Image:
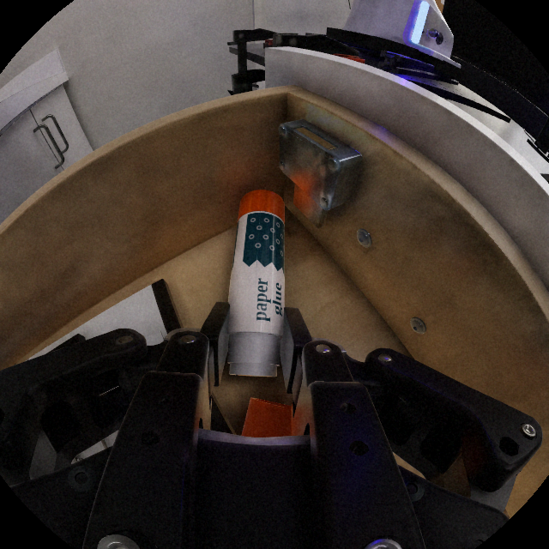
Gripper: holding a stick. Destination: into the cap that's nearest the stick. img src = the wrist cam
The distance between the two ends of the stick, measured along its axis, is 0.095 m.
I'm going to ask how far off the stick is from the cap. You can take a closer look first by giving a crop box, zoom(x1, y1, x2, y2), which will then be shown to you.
zoom(140, 200, 380, 440)
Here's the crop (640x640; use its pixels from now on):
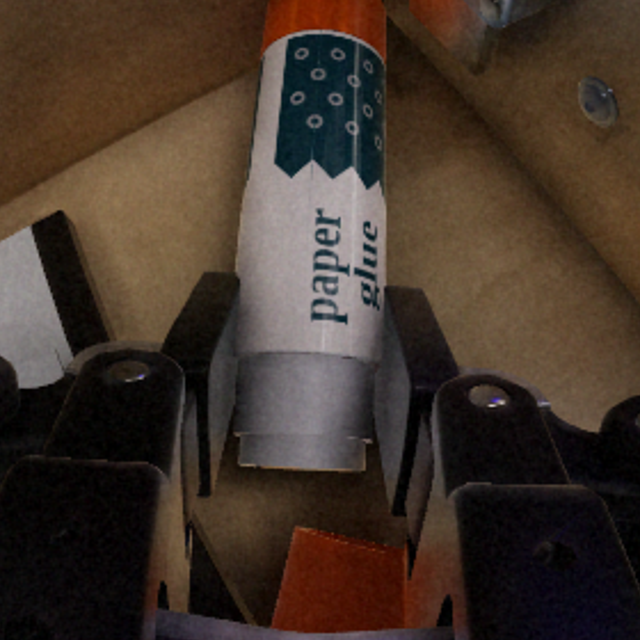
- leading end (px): (301, 468)
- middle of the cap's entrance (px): (379, 547)
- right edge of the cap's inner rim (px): (452, 561)
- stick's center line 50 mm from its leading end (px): (315, 194)
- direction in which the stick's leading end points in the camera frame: [-0.02, 0.90, -0.44]
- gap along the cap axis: 9.7 mm
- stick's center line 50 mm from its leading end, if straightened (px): (372, 206)
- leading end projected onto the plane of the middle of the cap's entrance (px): (286, 524)

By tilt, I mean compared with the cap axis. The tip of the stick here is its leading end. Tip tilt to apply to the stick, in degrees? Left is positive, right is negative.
+13°

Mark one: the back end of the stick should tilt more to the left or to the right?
right

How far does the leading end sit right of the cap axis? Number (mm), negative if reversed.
-15.3

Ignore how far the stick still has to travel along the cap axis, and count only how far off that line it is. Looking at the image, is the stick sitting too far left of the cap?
Yes

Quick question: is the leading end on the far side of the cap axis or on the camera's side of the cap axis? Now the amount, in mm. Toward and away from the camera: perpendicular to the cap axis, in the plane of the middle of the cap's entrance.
Unclear from this view: probably between 5.0 mm to the camera's side and 13.0 mm to the far side. A closer look or another angle would help.
